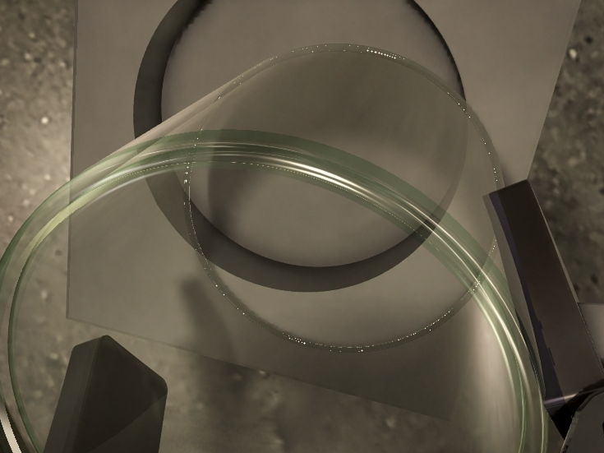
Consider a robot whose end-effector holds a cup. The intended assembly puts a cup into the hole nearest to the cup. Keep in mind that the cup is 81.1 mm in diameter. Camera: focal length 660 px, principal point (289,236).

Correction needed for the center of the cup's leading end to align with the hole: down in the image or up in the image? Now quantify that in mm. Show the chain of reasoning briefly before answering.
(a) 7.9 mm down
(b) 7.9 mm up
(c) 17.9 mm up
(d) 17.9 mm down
Leading end at (337,209), hole at (290,136)
Gap along the axis ≈ 0.7 mm
Pushed straight in, it lands at (337,208)
Its miss has a component of 69.3 px down in the image
Scale that way ≈ 3.87 px/mm
Offset = 69.3 / 3.87 = 17.9 mm
=> c
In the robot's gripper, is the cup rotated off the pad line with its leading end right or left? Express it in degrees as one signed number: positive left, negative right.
1
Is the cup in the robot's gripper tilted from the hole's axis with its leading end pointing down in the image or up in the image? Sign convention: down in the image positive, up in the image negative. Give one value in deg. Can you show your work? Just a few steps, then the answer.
Leading end at (337,209)
50 mm back along its center line: (298,294)
If it were straight, that would be at (293,290)
The difference has a component of 3.7 px down in the image
At about 4.94 px/mm, that's 3.7 / 4.94 = 0.7 mm
Its back end leans asin(0.7 / 50) = 1° that way, so its leading end points up in the image
=> -1
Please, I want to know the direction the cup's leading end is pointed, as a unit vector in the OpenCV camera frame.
[0.21, -0.35, 0.91]
